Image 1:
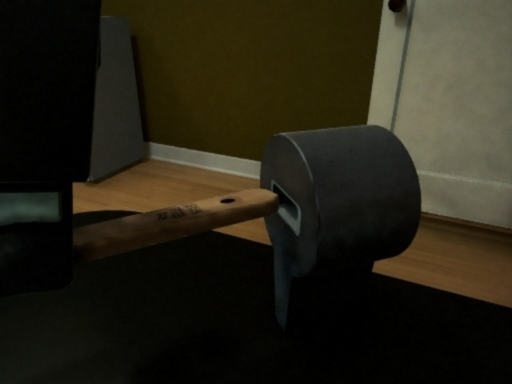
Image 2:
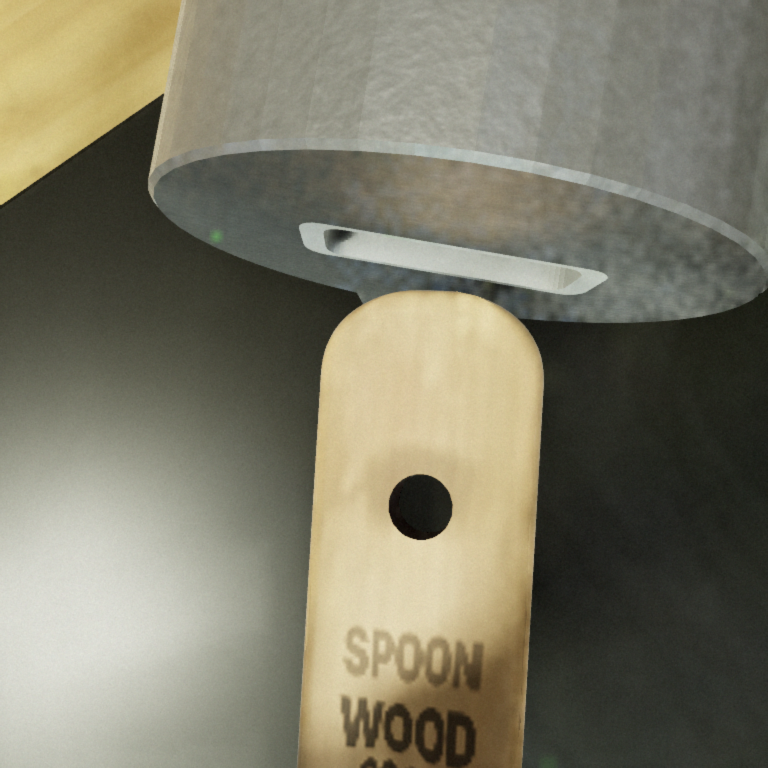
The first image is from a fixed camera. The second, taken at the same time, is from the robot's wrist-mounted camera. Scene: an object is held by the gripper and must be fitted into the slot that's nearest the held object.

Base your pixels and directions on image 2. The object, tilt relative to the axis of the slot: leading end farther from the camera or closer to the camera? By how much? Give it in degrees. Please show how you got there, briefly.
If it were straight, the object would be seen about 80° from end-on
It's seen about 80° from end-on
Its tail end leans 80 - 80 = 0°
So: 0 deg
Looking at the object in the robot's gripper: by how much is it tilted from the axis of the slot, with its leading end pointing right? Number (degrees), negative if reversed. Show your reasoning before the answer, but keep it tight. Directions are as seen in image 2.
Leading end at (436, 293)
30 mm back along its center line: (418, 596)
If it were straight, that would be at (388, 593)
The difference has a component of 30.8 px right
At about 10.23 px/mm, that's 30.8 / 10.23 = 3.0 mm
Its tail end leans asin(3.0 / 30) = 6° that way, so its leading end points left
So: -6
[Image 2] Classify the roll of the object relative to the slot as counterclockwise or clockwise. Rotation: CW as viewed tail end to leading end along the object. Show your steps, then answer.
Across its leading end, its midline runs from (370, 291) to (504, 296)
Matched to the slot, that would run from (369, 289) to (503, 298)
So it's rolled about 12° counterclockwise
So: counterclockwise
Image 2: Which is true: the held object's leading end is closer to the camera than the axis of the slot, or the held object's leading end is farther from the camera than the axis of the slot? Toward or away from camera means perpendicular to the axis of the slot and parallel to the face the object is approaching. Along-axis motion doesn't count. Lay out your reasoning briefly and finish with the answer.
Image 2: leading end at (436, 293), slot at (449, 261)
Image 1: leading end at (274, 198), slot at (284, 206)
Let g be the gap along the axis, d the offset away from image 2's camera, and s the offset to the right in image 2
s ≈ -0.7 mm
In image 2 it looks 3.3 mm out along the axis: 0.98 g + 0.22 d = 3.3
In image 1 it looks -3.9 mm across the axis (down is positive): 0.9 d + 0.43 s = -3.9
Solving: g = 4.3 mm, d = -4.0 mm
So: closer
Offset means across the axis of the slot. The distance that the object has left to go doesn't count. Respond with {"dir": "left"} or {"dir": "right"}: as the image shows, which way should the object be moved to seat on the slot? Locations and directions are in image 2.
{"dir": "right"}
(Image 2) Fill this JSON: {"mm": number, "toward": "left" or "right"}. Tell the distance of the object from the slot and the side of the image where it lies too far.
{"mm": 0.7, "toward": "left"}
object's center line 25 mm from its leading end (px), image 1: (219, 210)
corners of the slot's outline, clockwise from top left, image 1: (273, 181), (298, 207), (296, 233), (272, 204)
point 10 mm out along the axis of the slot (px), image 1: (262, 209)
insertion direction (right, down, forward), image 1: [0.94, -0.14, 0.31]
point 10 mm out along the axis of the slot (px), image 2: (434, 354)
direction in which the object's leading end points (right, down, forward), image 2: [0.06, -1.00, 0.05]
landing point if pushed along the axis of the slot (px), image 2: (443, 251)
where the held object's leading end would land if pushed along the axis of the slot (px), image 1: (283, 196)
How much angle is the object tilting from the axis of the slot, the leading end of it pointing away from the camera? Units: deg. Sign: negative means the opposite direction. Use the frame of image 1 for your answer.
5
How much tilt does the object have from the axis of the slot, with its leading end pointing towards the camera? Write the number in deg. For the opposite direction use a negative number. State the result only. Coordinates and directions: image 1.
-5
